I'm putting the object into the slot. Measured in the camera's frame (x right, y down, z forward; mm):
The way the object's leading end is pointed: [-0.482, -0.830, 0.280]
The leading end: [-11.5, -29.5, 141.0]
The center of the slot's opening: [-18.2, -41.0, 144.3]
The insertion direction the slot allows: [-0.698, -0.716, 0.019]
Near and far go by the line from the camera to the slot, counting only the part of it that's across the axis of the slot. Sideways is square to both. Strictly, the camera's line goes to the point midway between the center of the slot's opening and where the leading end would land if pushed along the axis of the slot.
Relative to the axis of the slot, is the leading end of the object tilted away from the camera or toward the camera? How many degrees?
Away, 16.9°

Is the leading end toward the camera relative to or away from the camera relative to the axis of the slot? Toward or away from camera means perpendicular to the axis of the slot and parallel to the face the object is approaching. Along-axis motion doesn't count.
Toward

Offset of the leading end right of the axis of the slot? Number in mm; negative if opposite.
-2.9

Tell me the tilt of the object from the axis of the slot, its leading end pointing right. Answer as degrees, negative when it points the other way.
12.0
